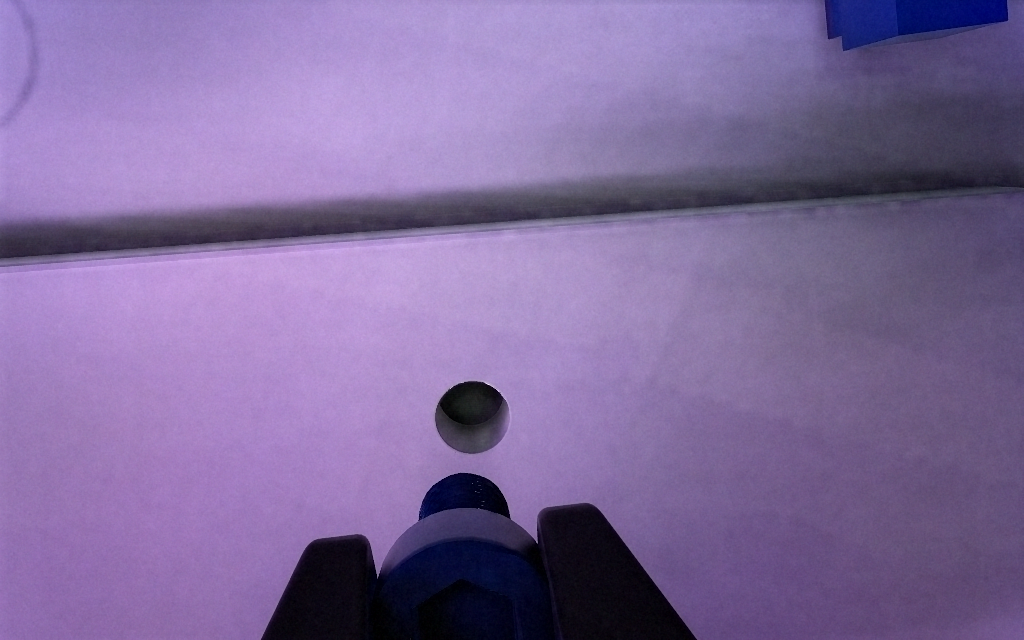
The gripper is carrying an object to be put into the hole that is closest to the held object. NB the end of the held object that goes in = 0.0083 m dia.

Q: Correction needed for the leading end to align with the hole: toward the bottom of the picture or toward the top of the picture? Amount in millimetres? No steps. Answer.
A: up, 0.8 mm
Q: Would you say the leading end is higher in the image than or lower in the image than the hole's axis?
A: lower
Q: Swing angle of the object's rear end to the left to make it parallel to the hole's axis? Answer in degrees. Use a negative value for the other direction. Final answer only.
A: -1
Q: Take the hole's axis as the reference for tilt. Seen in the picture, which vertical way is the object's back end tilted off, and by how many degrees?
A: Up, 4°
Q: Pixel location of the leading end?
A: (464, 515)
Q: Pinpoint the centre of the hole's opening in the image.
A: (472, 417)
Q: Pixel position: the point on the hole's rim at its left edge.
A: (435, 418)
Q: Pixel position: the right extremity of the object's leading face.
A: (509, 514)
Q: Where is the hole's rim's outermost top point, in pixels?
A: (472, 381)
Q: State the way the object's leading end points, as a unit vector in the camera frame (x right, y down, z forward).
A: [-0.04, -0.08, 1.00]
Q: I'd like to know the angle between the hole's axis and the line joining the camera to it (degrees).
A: 14 deg
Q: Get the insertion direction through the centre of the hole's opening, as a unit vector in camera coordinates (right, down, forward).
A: [-0.06, -0.15, 0.99]
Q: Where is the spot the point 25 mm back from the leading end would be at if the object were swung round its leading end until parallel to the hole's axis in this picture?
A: (468, 637)
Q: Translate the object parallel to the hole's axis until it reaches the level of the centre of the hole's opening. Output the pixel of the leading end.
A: (461, 423)
